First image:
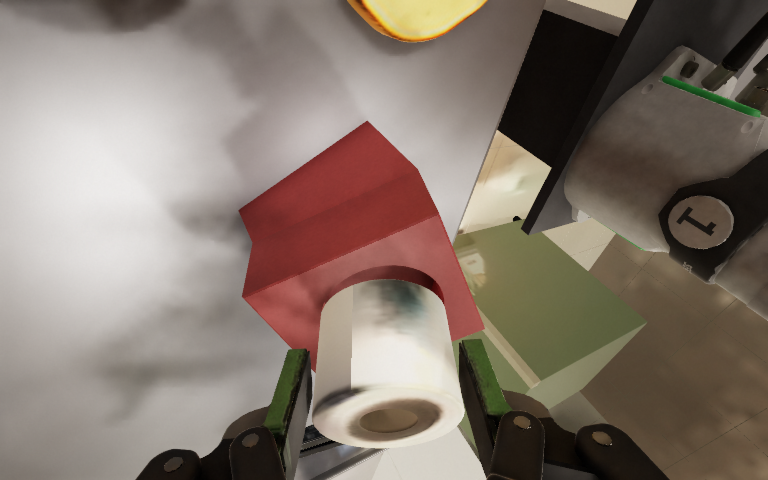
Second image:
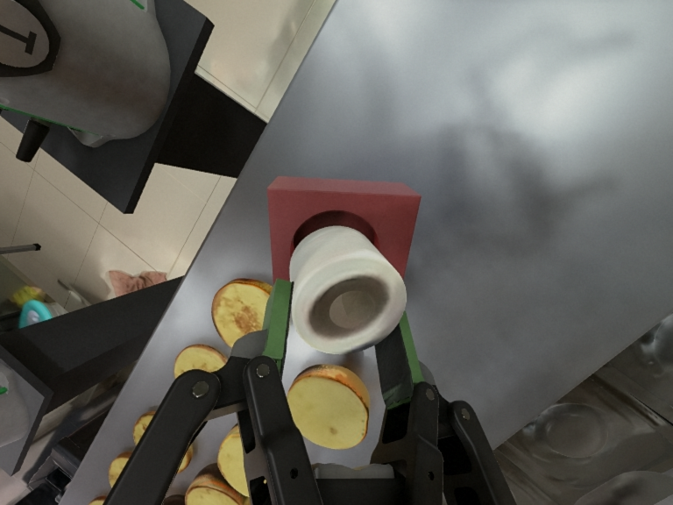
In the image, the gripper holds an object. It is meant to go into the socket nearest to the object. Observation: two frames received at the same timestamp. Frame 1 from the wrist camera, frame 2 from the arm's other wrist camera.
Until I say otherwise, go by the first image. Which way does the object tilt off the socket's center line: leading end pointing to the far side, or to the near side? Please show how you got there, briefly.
If it were straight, the object would be seen about 48° from end-on
It's seen about 55° from end-on
Its rear end leans 55 - 48 = 7° to the far side, so its leading end points to the near side
Answer: Near side
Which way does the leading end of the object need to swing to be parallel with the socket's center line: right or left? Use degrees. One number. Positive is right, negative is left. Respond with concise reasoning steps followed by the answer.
Leading end at (383, 318)
30 mm back along its center line: (386, 379)
If it were straight, that would be at (394, 374)
The difference has a component of 8.9 px left
At about 2.47 px/mm, that's 8.9 / 2.47 = 3.6 mm
Its rear end leans asin(3.6 / 30) = 7° that way, so its leading end points right
Answer: -7
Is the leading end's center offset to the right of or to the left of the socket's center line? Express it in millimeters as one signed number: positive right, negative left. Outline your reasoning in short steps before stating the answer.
Leading end at (383, 318), socket at (383, 313)
Gap along the axis ≈ 8.7 mm
Pushed straight in, it lands at (380, 305)
Its miss has a component of 1.4 px left
Scale that way ≈ 2.06 px/mm
Offset = 1.4 / 2.06 = 0.7 mm
Answer: -0.7
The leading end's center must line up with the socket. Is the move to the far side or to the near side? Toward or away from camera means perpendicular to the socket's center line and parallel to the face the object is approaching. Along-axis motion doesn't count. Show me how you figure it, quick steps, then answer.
The first image: leading end at (383, 318), socket at (383, 313)
The second image: leading end at (334, 267), socket at (335, 253)
Let g be the gap along the axis, d the offset away from the first image's camera, and s the offset to the right in the first image
s ≈ -0.7 mm
In the first image it looks 2.4 mm out along the axis: 0.74 g + 0.67 d = 2.4
In the second image it looks 9.1 mm out along the axis: 0.46 g - 0.82 d - 0.35 s = 9.1
Solving: g = 8.6 mm, d = -6.0 mm
Answer: Far side
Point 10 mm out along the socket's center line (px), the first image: (387, 328)
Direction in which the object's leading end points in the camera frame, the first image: [-0.04, -0.69, 0.73]
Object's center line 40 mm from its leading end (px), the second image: (348, 302)
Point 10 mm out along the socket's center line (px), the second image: (336, 260)
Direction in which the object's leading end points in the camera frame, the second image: [-0.19, -0.39, 0.90]
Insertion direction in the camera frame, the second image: [-0.05, -0.45, 0.89]
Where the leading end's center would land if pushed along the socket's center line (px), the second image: (333, 261)
